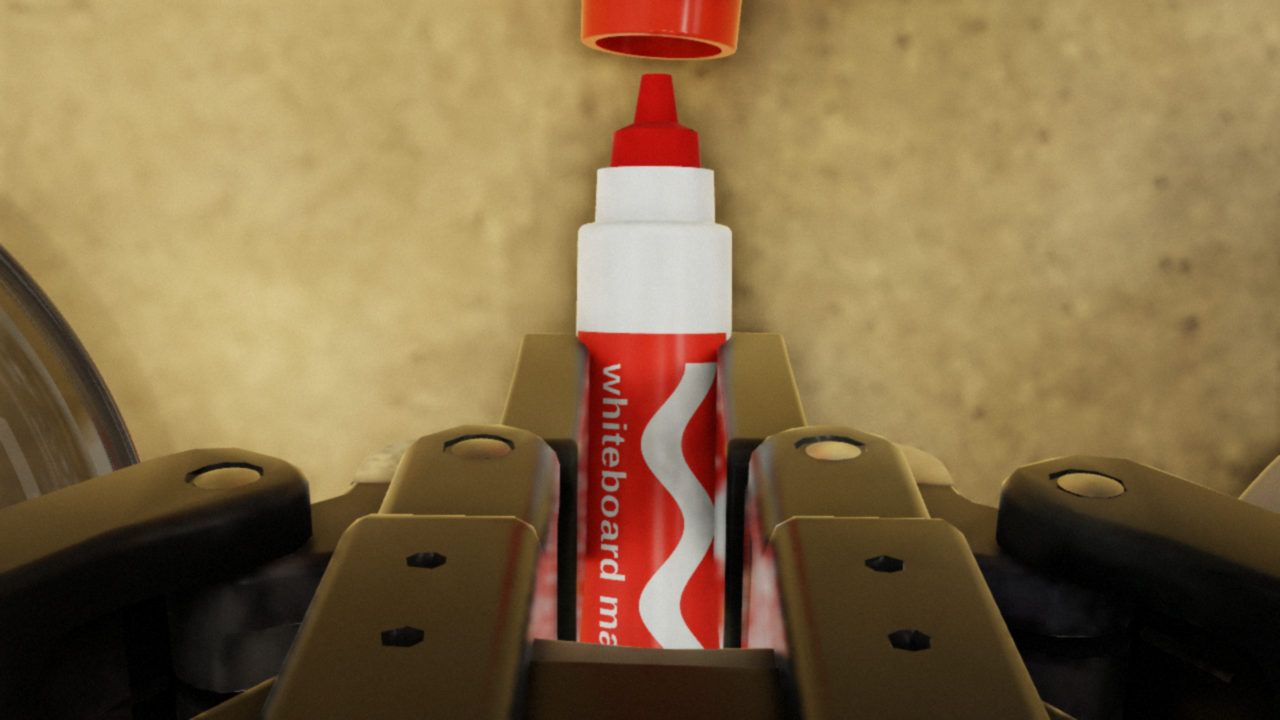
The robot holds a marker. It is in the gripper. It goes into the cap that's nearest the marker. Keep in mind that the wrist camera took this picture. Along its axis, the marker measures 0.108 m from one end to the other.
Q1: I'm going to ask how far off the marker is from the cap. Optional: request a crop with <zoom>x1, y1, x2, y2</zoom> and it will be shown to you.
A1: <zoom>430, 0, 860, 430</zoom>
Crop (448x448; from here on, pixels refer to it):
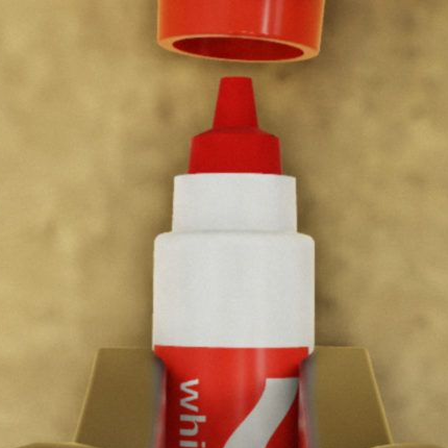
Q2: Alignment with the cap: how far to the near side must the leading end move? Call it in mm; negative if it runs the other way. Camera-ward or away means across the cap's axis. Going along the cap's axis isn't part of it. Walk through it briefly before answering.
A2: Leading end at (236, 78), cap at (238, 49)
Gap along the axis ≈ 2.9 mm
Pushed straight in, it lands at (238, 49)
Its miss has a component of 0.9 px to the far side
Scale that way ≈ 1.65 px/mm
Offset = 0.9 / 1.65 = 0.5 mm
Answer: 0.5
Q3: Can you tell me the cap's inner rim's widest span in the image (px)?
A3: 133
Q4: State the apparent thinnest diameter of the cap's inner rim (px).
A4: 22
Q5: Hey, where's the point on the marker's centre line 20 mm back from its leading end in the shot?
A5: (234, 276)
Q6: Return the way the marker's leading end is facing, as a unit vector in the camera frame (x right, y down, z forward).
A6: [0.01, -1.00, -0.05]
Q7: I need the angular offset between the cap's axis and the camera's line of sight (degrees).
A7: 81
